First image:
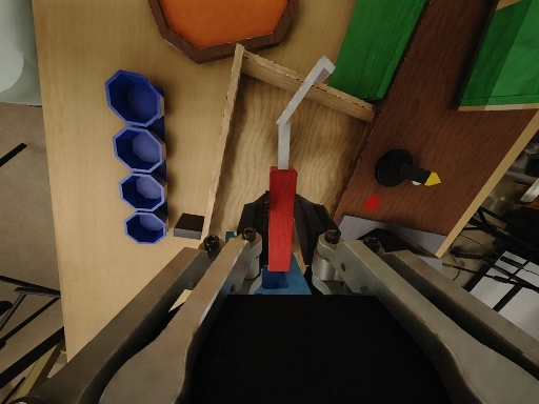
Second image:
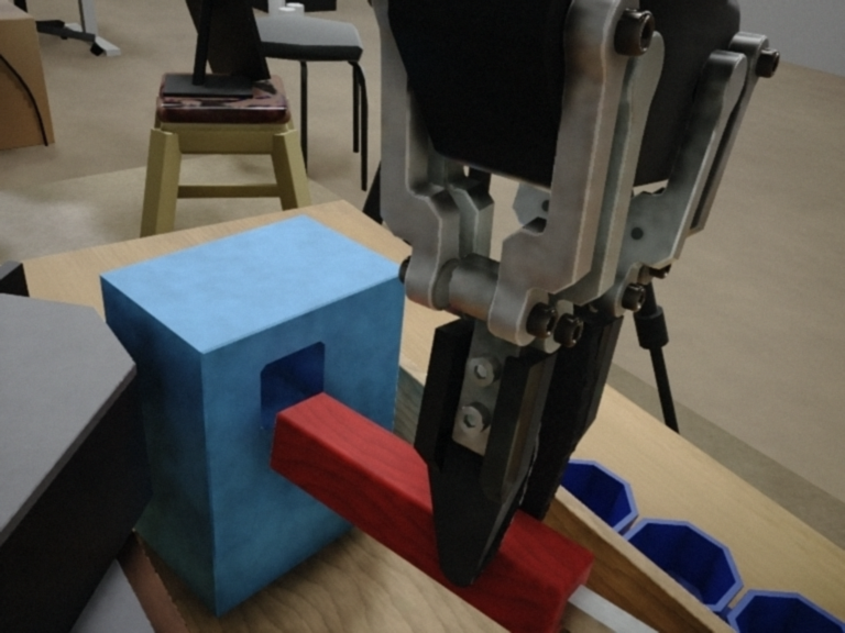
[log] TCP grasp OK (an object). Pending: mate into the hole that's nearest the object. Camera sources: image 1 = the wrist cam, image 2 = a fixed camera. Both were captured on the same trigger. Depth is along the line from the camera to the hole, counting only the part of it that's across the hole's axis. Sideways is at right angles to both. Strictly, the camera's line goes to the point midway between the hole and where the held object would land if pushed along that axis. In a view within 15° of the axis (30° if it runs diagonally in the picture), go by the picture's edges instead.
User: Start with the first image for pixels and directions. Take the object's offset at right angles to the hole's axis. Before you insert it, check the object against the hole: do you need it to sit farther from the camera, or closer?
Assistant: Closer
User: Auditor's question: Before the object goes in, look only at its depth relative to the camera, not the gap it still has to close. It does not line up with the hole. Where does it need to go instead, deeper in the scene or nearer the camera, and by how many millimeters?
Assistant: Nearer the camera, 8.8 mm
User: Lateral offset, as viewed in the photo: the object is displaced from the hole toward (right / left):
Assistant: Right
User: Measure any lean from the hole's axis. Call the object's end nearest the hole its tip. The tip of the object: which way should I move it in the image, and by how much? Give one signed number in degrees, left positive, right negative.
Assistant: 6.1°
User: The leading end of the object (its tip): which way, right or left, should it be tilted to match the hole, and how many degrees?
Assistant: Left, 6.1°
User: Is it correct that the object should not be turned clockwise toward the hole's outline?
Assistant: Yes
